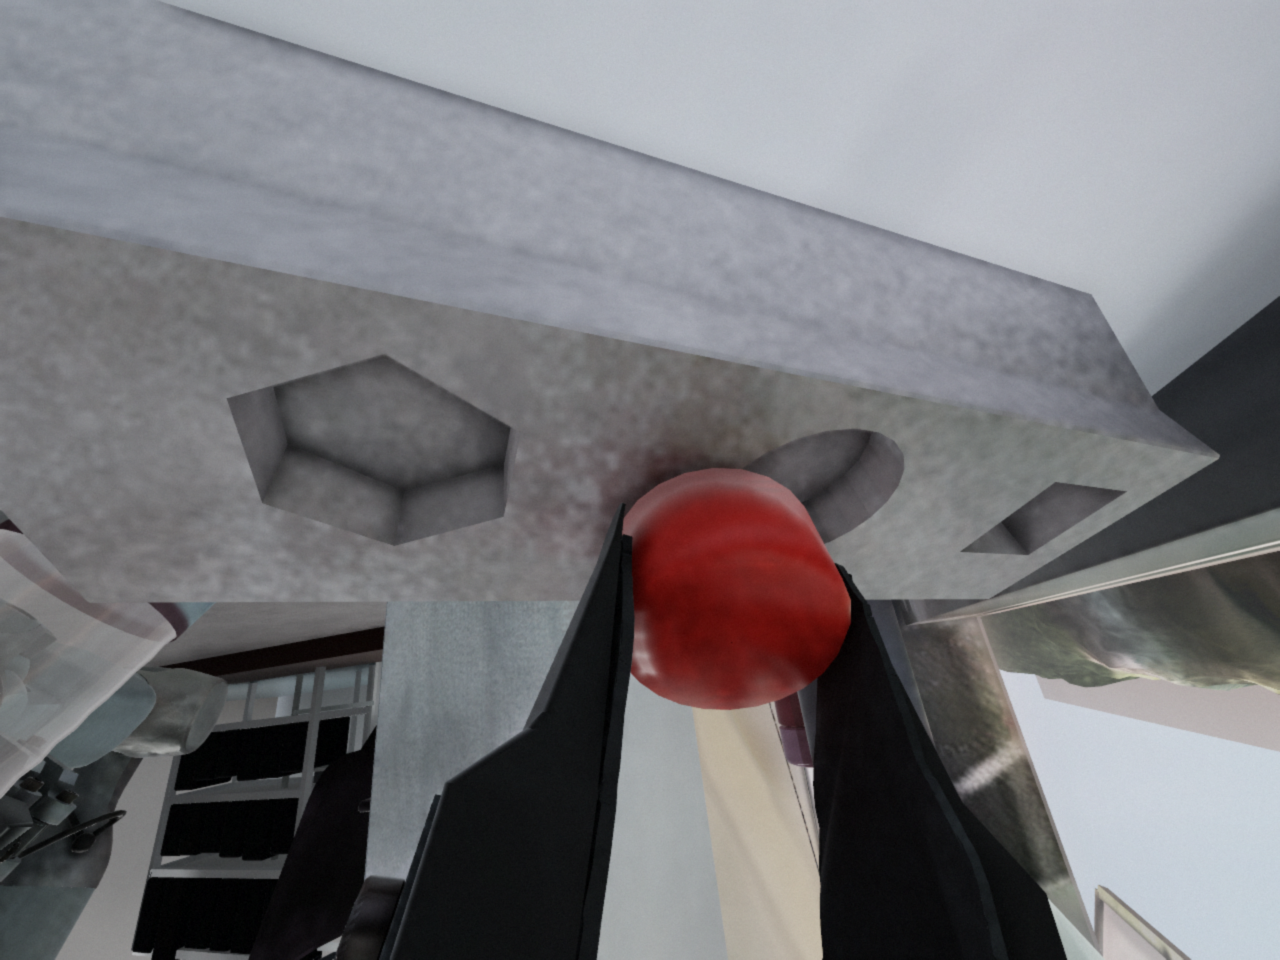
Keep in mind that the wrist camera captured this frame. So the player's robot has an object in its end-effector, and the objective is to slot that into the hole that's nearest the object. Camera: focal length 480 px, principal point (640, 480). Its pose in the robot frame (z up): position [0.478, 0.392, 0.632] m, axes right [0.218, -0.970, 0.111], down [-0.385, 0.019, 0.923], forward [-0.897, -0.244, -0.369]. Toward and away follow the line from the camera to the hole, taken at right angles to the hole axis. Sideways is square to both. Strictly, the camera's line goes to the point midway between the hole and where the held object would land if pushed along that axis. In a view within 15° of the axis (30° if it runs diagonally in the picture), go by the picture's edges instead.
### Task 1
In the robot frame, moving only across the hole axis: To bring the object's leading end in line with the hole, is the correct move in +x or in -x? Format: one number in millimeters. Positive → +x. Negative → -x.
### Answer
+4.4
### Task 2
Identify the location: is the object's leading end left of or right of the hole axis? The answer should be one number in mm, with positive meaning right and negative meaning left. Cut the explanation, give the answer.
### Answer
-16.3
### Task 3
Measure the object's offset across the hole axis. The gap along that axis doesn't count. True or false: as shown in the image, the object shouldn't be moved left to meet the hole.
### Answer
True
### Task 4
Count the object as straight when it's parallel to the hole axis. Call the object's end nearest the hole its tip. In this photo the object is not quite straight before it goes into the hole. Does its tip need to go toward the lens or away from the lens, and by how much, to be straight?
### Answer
Toward the lens, 20.6°
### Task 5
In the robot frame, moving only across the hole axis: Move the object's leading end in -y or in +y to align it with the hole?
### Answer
-y
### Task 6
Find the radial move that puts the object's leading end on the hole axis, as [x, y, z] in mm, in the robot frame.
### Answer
[4.4, -16.4, -1.6]
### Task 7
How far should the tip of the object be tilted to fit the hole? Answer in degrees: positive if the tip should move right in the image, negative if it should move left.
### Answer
-1.8°
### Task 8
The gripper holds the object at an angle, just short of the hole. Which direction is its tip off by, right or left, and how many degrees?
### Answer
Right, 1.8 degrees
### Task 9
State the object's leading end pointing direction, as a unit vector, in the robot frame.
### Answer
[-0.57, -0.22, -0.79]
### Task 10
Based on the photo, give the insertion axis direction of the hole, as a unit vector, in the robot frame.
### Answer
[-0.33, 0.00, -0.94]
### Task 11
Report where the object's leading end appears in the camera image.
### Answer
(713, 553)
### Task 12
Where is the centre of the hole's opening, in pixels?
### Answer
(803, 503)
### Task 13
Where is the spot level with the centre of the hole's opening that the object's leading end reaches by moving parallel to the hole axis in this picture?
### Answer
(704, 524)
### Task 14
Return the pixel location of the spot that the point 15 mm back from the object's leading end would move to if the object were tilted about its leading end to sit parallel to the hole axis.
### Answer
(743, 645)
